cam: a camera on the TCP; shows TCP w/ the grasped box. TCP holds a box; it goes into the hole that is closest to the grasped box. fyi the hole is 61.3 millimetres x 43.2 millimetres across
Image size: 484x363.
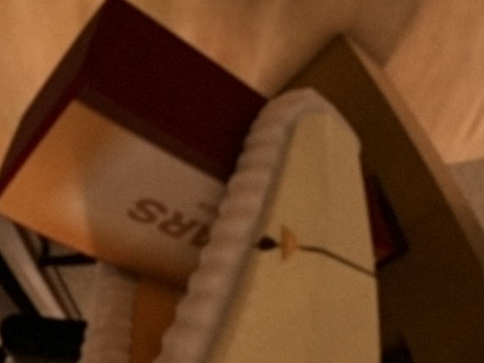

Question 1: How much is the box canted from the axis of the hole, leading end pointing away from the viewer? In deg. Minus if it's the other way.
-2
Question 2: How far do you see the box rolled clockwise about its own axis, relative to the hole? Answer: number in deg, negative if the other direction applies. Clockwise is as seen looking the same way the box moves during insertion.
1
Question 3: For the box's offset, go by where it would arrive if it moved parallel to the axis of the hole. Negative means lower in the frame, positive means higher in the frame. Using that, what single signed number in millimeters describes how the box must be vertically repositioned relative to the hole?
+2.6 mm
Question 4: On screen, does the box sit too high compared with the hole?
No
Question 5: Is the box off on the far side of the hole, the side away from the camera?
No
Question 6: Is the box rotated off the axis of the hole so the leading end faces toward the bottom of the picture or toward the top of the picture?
down
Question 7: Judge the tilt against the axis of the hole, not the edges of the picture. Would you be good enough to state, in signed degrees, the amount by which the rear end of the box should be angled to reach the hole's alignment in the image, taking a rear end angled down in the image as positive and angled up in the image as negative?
+3°
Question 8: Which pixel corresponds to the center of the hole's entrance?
[338, 245]
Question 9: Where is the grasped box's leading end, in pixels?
[318, 244]
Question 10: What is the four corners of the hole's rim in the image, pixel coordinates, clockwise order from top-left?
[280, 239], [374, 171], [410, 249], [298, 315]
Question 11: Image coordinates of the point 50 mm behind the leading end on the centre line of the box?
[226, 200]
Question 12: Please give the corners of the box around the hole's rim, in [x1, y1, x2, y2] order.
[280, 171, 410, 315]
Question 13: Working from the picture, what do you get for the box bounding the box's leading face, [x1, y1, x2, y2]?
[258, 165, 396, 319]
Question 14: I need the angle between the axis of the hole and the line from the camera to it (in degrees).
38°
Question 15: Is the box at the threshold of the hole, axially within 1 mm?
no
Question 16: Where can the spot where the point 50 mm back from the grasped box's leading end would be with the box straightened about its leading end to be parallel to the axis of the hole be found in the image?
[225, 209]
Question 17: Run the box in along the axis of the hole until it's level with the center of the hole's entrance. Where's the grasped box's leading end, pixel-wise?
[350, 255]
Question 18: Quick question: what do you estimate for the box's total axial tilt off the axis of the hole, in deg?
4°
